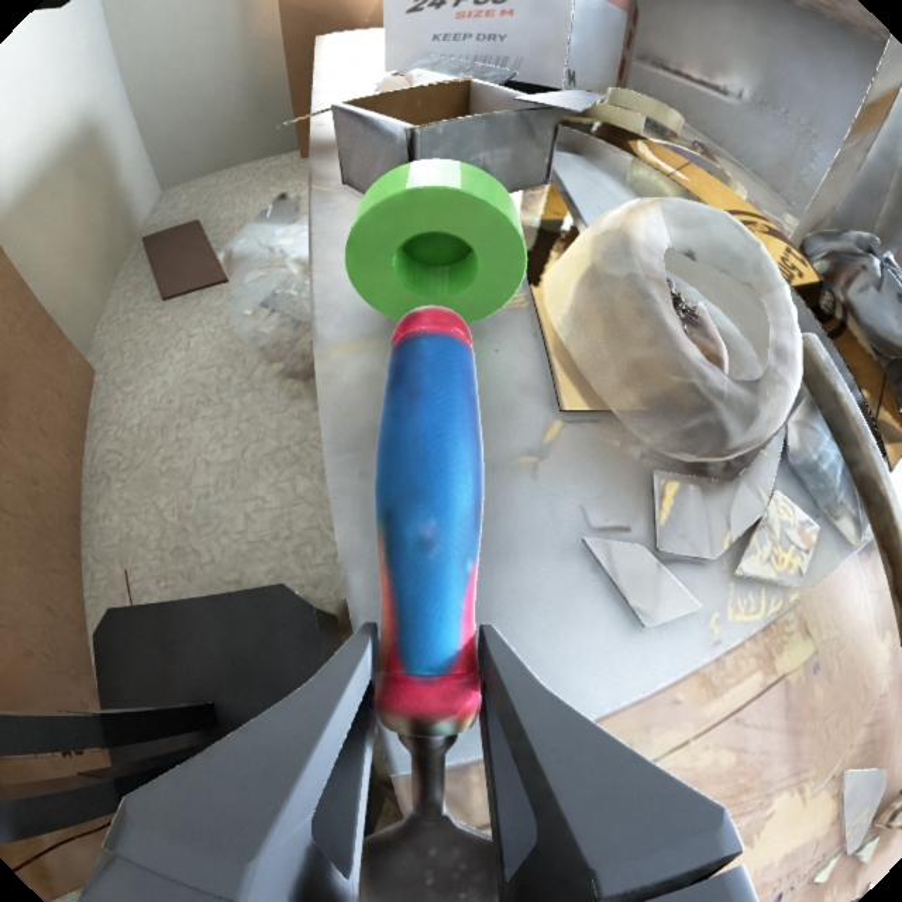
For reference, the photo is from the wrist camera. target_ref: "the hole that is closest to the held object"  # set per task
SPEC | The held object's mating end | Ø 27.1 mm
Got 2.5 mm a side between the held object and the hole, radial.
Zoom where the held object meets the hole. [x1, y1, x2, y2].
[180, 140, 650, 610]
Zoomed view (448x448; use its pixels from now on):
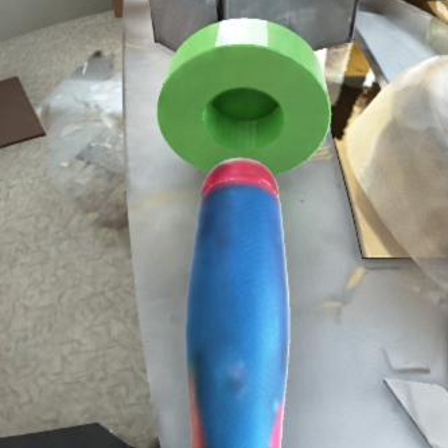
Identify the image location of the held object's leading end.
(240, 176)
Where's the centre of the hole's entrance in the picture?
(243, 120)
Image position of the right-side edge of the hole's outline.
(284, 123)
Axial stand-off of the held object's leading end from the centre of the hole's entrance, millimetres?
30 mm
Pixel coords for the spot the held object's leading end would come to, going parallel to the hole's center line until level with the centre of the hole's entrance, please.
(243, 124)
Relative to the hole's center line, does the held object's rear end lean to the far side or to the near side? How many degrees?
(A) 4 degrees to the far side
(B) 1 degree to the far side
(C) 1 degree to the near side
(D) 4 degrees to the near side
A
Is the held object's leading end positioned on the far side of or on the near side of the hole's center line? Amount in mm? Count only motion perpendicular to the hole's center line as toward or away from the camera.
2 mm to the far side
